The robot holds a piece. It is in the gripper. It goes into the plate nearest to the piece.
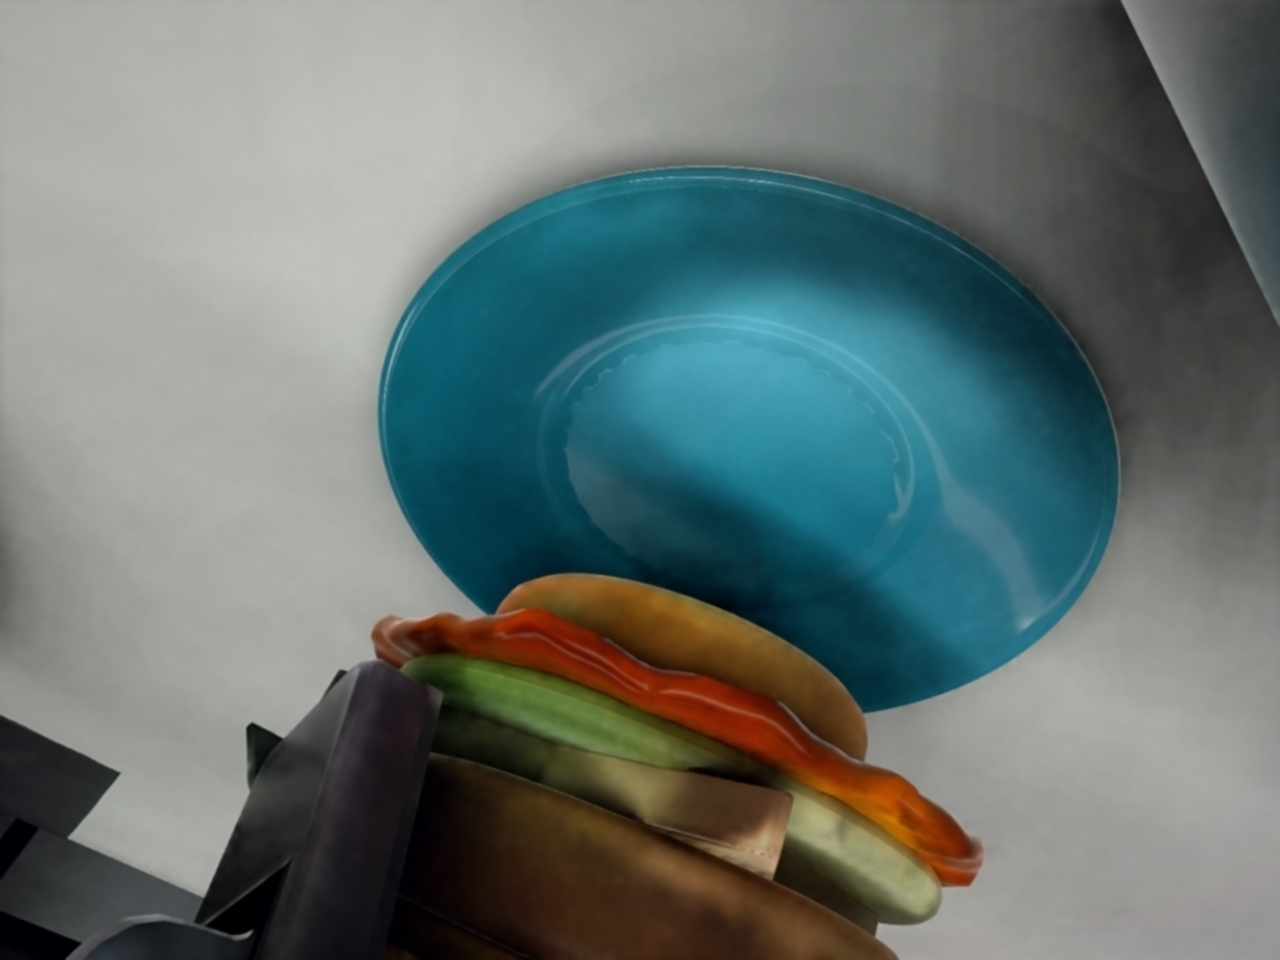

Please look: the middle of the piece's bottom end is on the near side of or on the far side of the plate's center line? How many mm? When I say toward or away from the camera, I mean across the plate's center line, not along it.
13.3 mm to the far side
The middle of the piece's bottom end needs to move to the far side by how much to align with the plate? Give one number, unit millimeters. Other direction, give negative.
-13.3
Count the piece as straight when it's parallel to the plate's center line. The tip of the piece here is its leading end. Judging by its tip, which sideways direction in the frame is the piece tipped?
Right
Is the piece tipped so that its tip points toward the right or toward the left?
Its tip points toward the right.
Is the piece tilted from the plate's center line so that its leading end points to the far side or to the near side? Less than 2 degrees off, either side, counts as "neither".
Near side
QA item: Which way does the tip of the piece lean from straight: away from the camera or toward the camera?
The tip leans 15° toward the camera.
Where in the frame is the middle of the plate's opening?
(717, 524)
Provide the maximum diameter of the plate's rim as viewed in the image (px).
695
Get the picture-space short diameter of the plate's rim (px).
496
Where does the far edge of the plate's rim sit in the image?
(679, 700)
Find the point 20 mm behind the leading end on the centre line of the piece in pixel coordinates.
(633, 803)
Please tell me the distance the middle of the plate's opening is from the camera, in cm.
11.8 cm
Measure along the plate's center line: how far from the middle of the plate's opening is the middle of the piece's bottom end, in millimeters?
14.3 mm
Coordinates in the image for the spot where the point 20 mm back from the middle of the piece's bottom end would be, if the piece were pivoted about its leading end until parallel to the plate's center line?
(654, 795)
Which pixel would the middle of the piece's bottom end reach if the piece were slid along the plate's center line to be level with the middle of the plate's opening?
(700, 582)
